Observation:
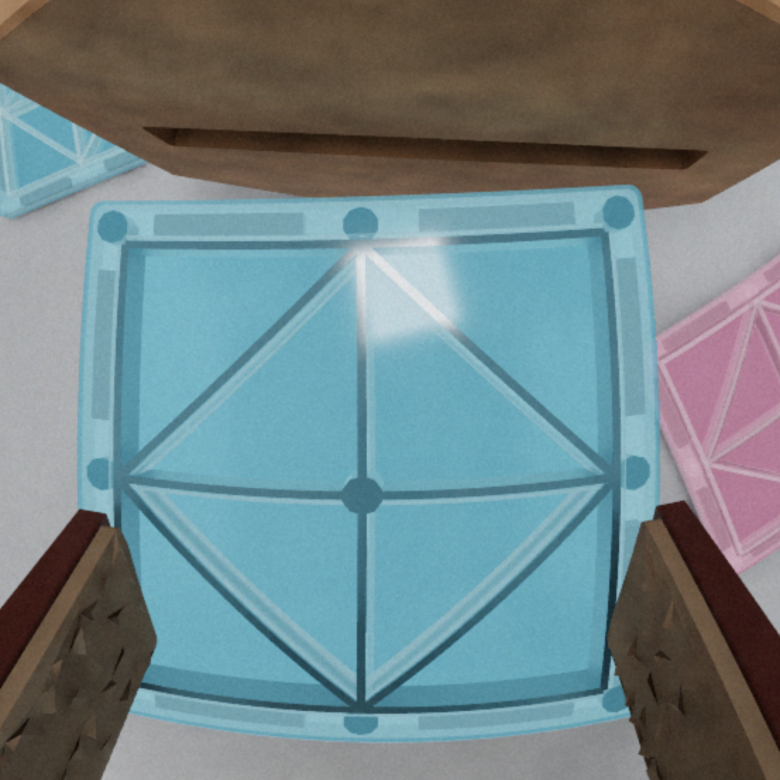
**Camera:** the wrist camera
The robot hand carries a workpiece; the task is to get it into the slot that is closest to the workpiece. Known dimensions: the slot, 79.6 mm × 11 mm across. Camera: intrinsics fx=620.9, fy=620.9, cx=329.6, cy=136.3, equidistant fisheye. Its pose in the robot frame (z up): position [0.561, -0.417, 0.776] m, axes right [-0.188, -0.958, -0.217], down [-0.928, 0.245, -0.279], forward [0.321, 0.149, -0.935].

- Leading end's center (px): (361, 201)
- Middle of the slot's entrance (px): (415, 148)
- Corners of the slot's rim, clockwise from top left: (138, 126), (711, 150), (685, 170), (171, 146)
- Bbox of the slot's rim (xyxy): [138, 126, 711, 170]
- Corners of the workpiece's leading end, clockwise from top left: (93, 199), (637, 182), (622, 194), (111, 210)
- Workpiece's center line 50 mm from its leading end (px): (363, 582)
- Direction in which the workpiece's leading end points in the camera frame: [0.00, -0.94, 0.35]
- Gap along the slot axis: 8.2 mm
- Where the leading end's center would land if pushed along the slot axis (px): (366, 140)
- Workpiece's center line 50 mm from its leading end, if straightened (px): (320, 568)

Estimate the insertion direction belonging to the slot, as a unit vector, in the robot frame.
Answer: [0.95, -0.30, 0.00]

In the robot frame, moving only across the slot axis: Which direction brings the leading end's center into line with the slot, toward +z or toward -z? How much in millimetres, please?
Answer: -z, 3.0 mm

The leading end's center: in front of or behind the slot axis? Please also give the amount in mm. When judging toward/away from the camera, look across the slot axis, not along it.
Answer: In front, 2.1 mm

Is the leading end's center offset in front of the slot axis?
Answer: Yes

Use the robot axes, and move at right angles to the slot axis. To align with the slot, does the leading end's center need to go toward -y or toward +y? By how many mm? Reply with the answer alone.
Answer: -y, 6.0 mm

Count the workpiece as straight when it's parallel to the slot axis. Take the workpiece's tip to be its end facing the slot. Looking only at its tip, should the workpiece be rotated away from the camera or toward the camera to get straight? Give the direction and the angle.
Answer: Toward the camera, 5°

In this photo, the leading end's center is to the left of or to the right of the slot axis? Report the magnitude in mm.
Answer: Left, 6.6 mm

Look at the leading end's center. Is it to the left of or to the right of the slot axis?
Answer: Left

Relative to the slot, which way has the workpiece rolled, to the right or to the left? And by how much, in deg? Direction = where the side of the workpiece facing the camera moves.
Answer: Right, 6 deg

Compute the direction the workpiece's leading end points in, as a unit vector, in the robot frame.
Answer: [0.98, -0.18, -0.06]

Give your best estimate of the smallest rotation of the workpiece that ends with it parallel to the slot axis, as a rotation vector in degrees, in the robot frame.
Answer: [-1, -3, -7]
